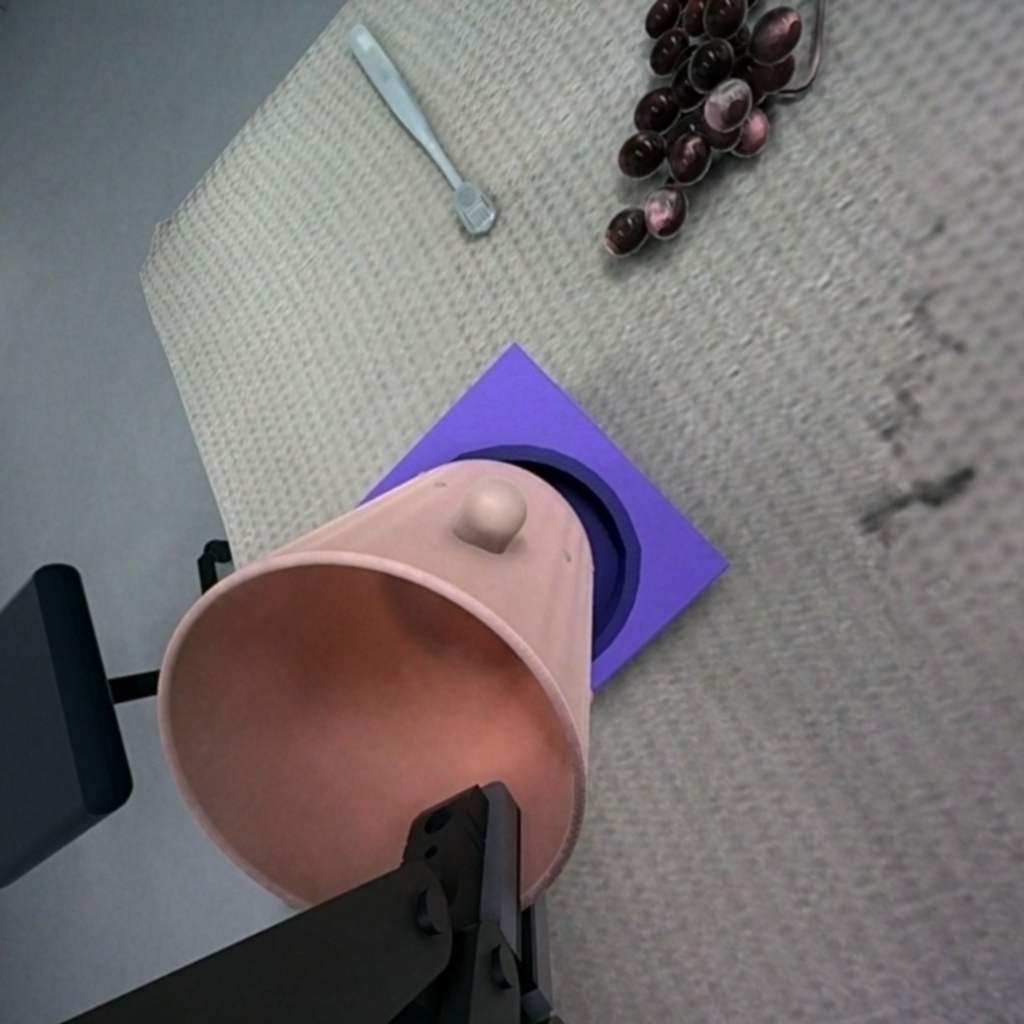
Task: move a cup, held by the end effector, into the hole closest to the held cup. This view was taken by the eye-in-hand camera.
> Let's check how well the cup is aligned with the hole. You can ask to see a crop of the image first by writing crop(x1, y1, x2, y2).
crop(240, 210, 840, 810)
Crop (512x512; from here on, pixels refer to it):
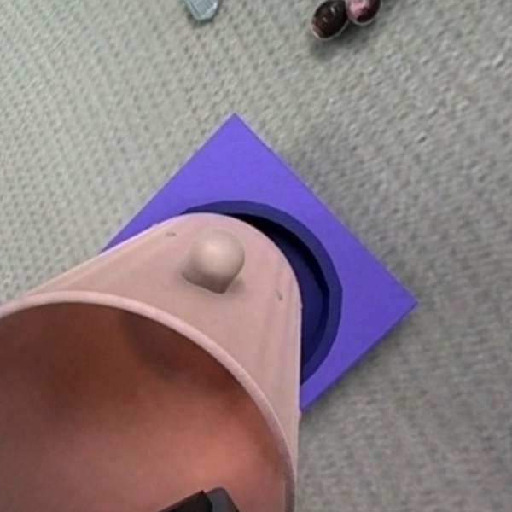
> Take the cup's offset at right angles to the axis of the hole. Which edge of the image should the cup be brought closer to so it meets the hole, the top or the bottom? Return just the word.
bottom
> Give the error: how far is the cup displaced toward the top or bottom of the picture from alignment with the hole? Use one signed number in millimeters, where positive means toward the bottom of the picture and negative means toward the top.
-4 mm
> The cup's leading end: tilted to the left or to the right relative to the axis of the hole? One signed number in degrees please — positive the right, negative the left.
+11
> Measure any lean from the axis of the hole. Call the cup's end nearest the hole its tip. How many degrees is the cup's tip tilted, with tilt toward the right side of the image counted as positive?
11°
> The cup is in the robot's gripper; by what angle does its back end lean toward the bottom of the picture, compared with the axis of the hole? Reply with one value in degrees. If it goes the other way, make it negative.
+7
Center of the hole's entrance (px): [235, 306]
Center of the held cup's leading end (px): [208, 303]
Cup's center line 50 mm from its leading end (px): [170, 363]
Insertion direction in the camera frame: [-0.01, -0.15, 0.99]
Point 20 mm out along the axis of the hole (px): [236, 320]
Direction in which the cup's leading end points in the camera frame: [0.18, -0.27, 0.95]
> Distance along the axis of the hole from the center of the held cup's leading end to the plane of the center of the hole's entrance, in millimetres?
Can't tell exactly from nearly end-on: about 0 to 11 mm. A side view would help.
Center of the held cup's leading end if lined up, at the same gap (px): [235, 312]
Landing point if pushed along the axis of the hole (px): [208, 298]
